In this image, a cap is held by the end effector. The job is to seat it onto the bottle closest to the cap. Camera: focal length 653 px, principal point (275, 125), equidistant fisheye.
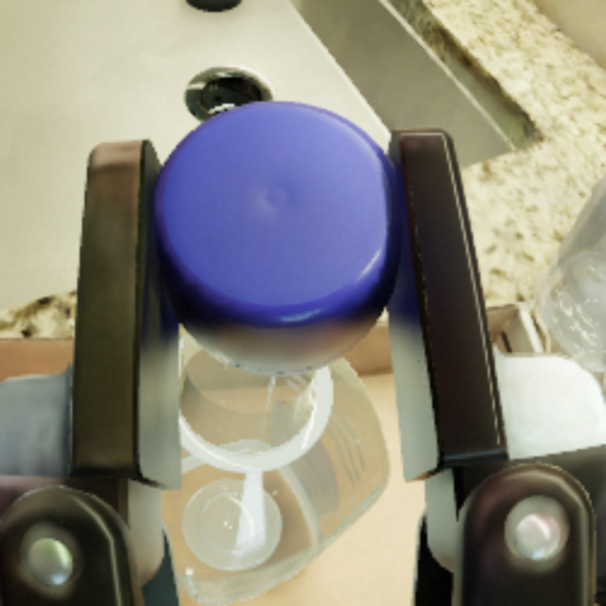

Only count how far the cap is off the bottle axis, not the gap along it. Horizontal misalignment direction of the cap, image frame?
right
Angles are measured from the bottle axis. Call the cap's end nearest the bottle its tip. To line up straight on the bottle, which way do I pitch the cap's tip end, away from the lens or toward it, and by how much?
Toward the lens, 11°
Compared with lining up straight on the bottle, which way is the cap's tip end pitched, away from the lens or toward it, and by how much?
Away from the lens, 11°
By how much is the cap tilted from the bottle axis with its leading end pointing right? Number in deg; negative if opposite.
4
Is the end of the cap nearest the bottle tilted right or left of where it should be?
right
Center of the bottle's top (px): (250, 348)
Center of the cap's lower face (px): (278, 273)
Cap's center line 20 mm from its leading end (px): (277, 204)
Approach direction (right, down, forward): [-0.07, 0.71, 0.70]
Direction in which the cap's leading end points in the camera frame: [0.01, 0.57, 0.82]
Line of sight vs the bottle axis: 26 deg
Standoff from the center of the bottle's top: 24.3 mm
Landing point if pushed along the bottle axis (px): (267, 349)
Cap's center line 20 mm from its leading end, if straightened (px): (292, 178)
